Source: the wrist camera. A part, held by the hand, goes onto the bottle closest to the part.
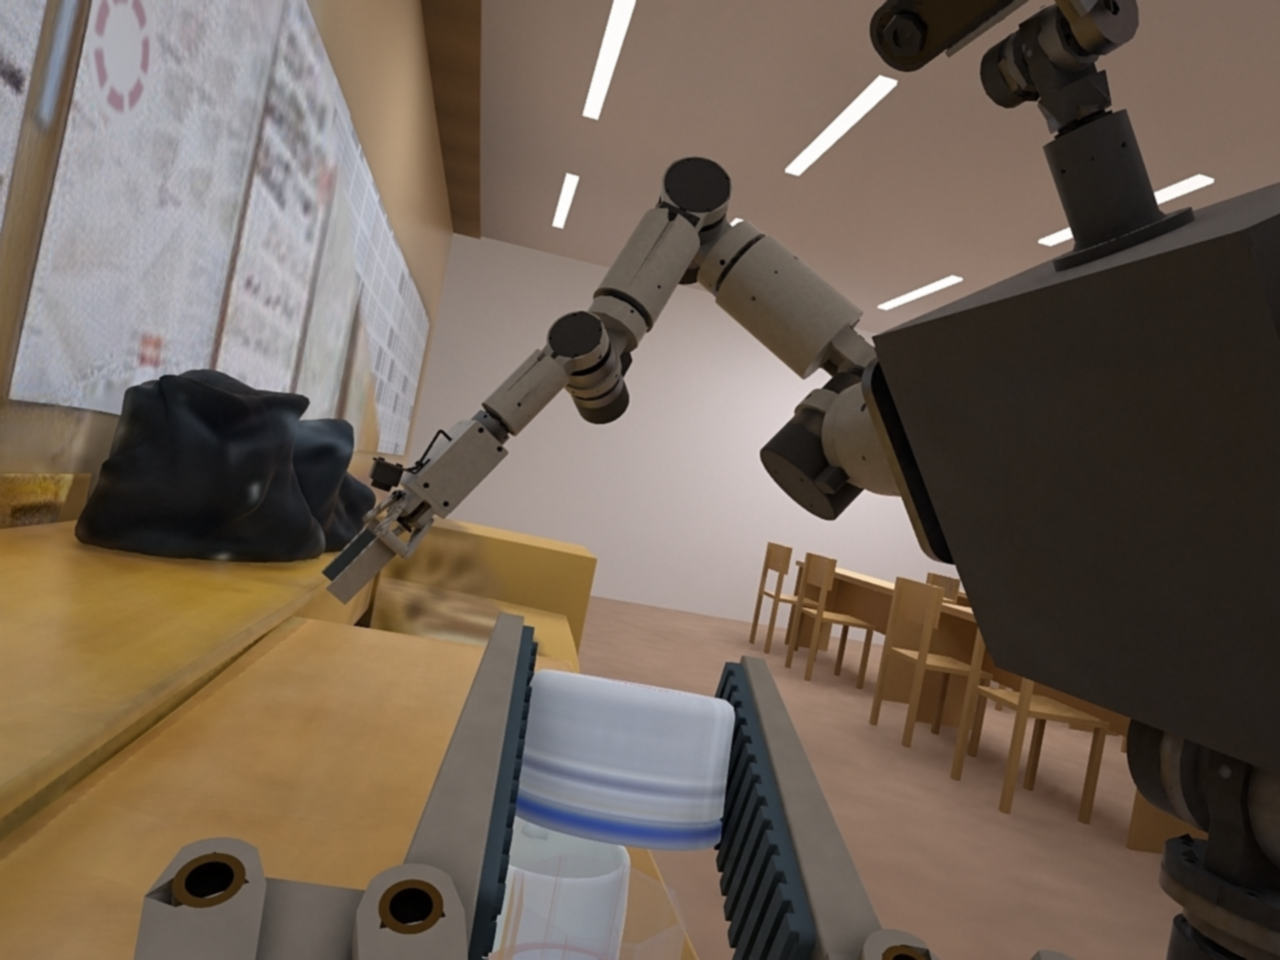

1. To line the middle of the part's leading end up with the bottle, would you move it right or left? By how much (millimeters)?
0.0 mm
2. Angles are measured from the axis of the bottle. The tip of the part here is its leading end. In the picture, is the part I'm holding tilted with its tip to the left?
No
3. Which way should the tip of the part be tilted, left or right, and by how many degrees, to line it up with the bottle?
Left, 2 degrees
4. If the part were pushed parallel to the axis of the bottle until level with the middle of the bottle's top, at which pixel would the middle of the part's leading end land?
(597, 897)
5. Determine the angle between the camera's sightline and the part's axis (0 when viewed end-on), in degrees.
80°
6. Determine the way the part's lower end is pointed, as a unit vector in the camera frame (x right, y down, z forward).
[-0.16, 0.96, -0.22]
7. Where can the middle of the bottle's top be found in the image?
(597, 896)
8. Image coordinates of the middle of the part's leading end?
(611, 821)
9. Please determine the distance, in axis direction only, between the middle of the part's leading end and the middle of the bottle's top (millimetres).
12.0 mm
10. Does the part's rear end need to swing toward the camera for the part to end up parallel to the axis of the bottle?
yes
